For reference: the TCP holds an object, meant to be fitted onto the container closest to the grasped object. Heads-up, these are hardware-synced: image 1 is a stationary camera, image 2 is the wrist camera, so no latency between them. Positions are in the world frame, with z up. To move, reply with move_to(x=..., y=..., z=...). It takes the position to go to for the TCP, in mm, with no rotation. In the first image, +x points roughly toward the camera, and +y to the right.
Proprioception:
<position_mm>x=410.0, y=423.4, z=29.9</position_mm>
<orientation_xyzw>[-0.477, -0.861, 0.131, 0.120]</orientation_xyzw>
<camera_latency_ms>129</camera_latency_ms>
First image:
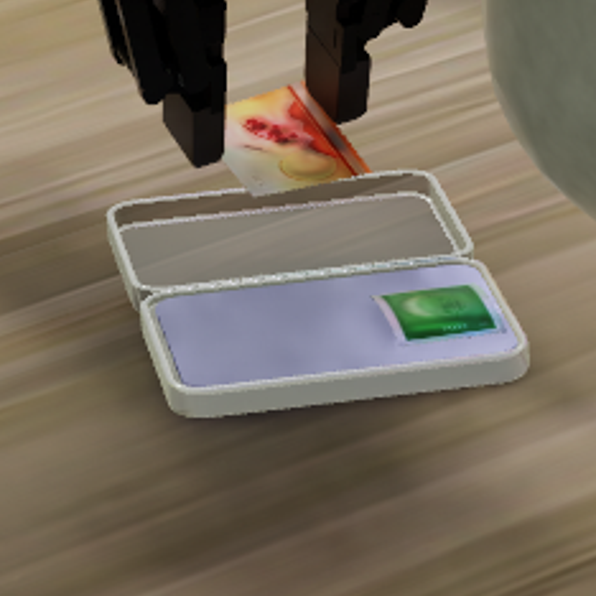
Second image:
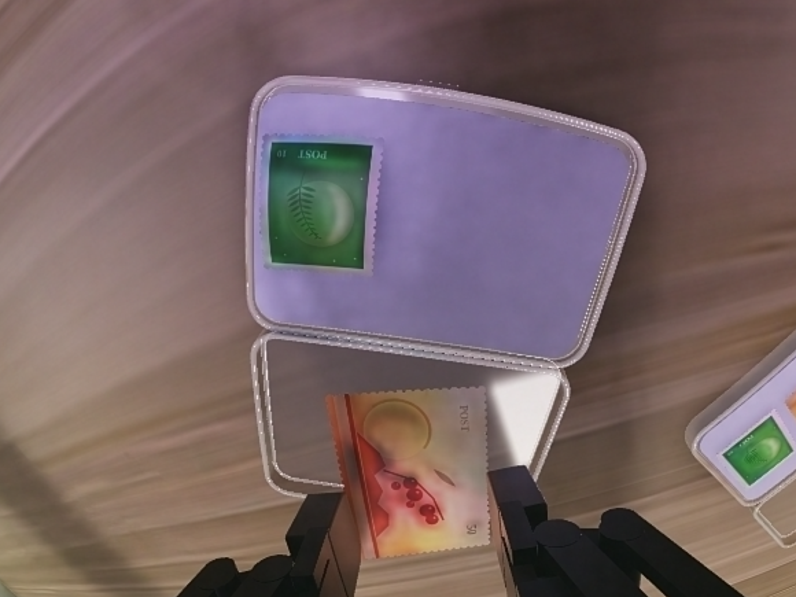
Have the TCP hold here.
move_to(x=410.0, y=423.4, z=29.9)

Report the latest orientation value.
[-0.477, -0.861, 0.131, 0.120]
